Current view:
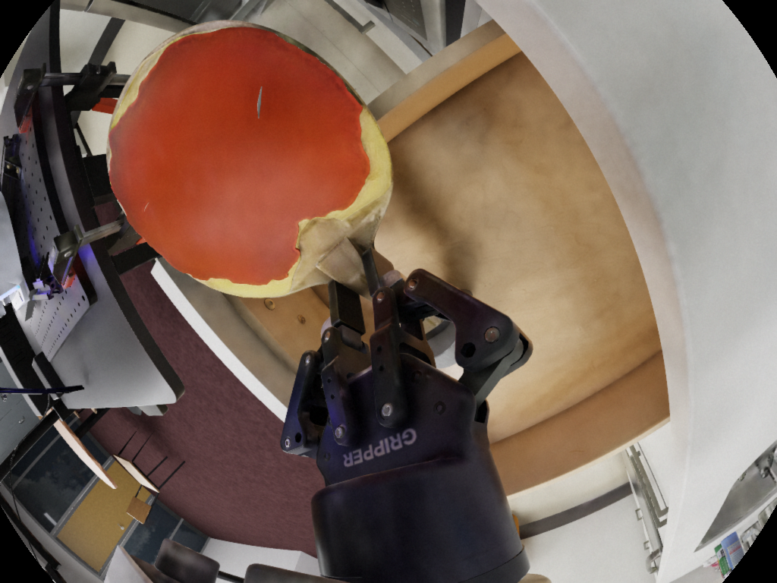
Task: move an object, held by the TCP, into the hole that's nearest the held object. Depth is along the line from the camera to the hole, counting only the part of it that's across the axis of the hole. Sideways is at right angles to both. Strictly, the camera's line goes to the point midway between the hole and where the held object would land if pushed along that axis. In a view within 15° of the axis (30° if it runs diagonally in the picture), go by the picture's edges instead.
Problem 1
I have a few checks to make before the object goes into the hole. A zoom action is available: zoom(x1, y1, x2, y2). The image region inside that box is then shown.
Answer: zoom(300, 220, 470, 390)
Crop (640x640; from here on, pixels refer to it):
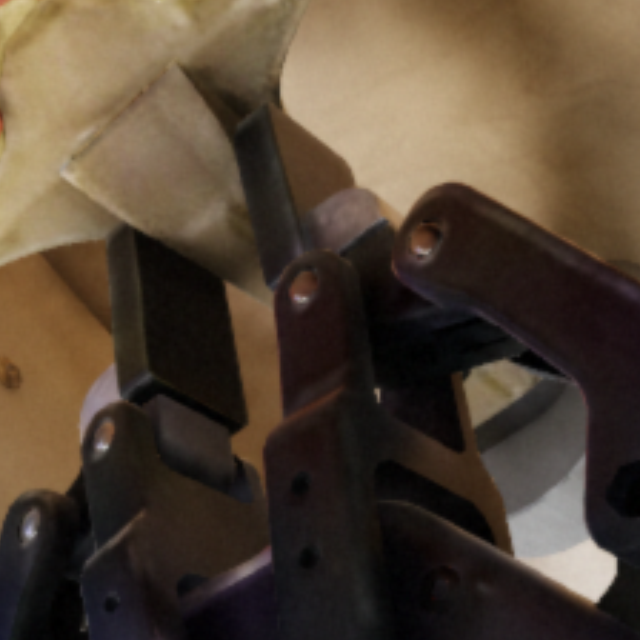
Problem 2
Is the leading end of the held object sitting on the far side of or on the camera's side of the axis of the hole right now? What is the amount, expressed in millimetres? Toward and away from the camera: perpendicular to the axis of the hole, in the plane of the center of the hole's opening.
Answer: camera's side, 2 mm
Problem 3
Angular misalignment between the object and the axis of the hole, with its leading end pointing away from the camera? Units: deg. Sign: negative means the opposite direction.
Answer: -0.7
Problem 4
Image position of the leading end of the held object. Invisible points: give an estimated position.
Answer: (488, 370)
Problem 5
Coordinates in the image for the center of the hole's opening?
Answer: (491, 384)
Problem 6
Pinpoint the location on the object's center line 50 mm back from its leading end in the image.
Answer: (334, 255)
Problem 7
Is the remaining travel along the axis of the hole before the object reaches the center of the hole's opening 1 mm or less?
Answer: no
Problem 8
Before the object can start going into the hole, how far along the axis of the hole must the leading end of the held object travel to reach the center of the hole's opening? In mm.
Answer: 5 mm
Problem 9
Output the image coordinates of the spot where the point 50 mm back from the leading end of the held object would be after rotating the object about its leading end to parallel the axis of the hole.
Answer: (334, 259)
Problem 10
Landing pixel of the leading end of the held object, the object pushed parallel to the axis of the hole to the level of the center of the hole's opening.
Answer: (501, 380)
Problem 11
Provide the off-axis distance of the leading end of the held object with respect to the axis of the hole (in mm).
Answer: 3 mm
